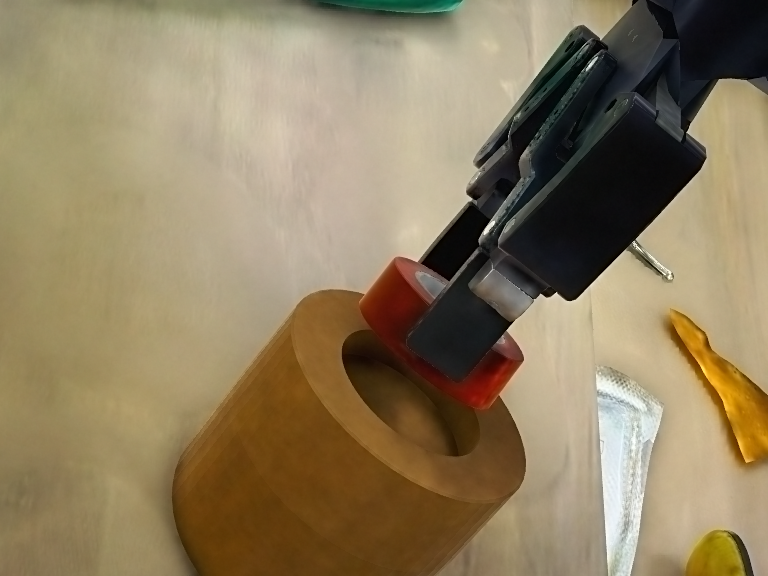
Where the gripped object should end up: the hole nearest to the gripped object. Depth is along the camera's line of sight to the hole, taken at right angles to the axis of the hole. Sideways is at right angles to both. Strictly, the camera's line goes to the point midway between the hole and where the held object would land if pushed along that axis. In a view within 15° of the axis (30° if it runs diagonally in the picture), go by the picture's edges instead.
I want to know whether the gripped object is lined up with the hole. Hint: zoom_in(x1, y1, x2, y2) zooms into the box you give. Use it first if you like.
zoom_in(270, 210, 550, 490)
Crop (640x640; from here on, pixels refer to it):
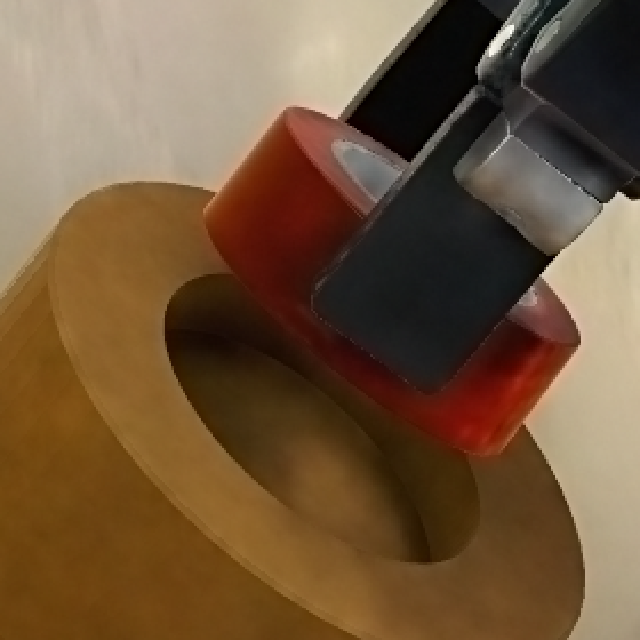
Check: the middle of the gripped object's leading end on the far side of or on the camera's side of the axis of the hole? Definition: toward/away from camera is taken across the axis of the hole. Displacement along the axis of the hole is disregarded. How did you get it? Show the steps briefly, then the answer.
Leading end at [350, 330], hole at [324, 414]
Gap along the axis ≈ 10.2 mm
Pushed straight in, it lands at [308, 380]
Its miss has a component of 15.1 px away from the camera
Scale that way ≈ 3.4 px/mm
Offset = 15.1 / 3.4 = 4.4 mm
Answer: Far side
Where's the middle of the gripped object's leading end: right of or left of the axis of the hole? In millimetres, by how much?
4.8 mm left
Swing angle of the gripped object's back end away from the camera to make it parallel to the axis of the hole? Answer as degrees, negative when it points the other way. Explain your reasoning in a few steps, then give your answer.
If it were straight, the gripped object would be seen about 63° from end-on
It's seen about 78° from end-on
Its back end leans 78 - 63 = 15° away from the camera, so its leading end points towards the camera
Answer: -15
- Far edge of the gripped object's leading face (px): [377, 301]
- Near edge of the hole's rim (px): [262, 487]
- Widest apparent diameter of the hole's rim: 388 px
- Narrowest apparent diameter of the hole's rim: 183 px
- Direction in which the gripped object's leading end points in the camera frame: [-0.62, 0.76, 0.20]
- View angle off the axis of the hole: 62°
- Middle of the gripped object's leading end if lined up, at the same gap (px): [367, 364]
